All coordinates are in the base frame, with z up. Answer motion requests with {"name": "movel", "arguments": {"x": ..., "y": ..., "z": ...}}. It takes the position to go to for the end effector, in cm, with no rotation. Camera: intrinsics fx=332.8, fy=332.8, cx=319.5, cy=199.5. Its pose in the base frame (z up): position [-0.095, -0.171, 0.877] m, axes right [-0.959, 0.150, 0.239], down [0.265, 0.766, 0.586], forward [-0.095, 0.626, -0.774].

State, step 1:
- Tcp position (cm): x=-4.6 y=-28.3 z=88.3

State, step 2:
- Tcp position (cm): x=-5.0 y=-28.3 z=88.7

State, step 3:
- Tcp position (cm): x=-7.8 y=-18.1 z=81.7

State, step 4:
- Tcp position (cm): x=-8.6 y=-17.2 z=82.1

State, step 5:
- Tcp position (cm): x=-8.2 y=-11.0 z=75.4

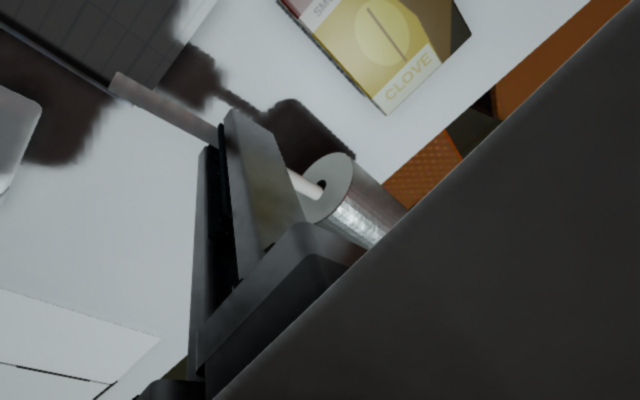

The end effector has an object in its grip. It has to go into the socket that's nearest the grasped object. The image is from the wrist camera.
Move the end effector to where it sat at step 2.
{"name": "movel", "arguments": {"x": -5.0, "y": -28.3, "z": 88.7}}
